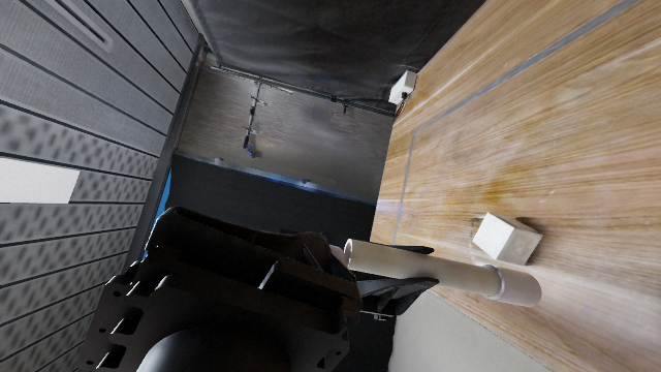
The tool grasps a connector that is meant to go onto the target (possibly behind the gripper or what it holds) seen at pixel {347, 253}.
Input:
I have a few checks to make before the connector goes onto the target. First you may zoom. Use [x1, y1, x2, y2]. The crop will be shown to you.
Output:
[270, 190, 380, 300]
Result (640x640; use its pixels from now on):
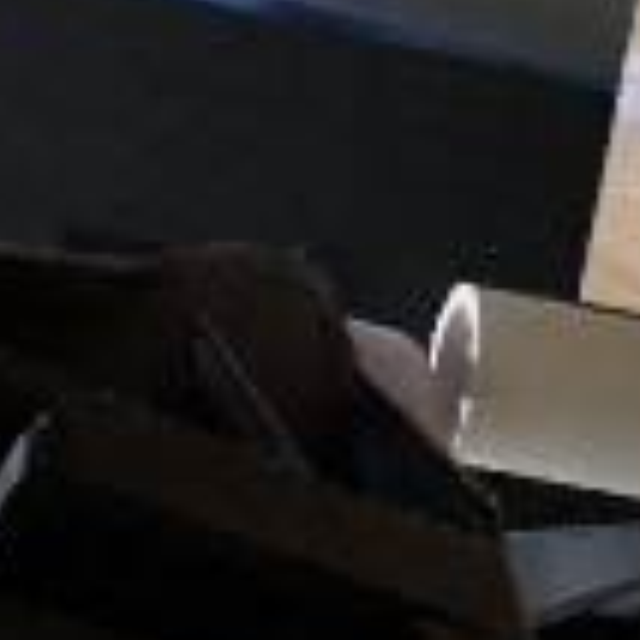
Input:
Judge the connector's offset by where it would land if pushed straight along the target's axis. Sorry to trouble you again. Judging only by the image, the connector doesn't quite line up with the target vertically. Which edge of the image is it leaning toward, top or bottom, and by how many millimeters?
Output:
Bottom, 12.9 mm
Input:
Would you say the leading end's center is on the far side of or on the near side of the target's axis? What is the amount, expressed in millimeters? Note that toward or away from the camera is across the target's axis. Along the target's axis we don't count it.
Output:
Can't tell exactly from this view: somewhere between 11.0 mm to the near side and 3.0 mm to the far side. I'd look again from closer, or from another side.
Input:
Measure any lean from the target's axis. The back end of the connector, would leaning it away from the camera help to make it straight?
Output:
Yes
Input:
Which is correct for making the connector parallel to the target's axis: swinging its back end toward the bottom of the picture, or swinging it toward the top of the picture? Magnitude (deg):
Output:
Down, 1 deg
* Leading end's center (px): (374, 443)
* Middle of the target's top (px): (450, 369)
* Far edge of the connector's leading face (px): (313, 427)
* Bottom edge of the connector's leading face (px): (352, 560)
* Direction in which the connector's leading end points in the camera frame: [0.78, 0.34, 0.52]
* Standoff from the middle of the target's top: 10.3 mm
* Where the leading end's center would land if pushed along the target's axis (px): (437, 455)
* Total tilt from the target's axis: 25 deg
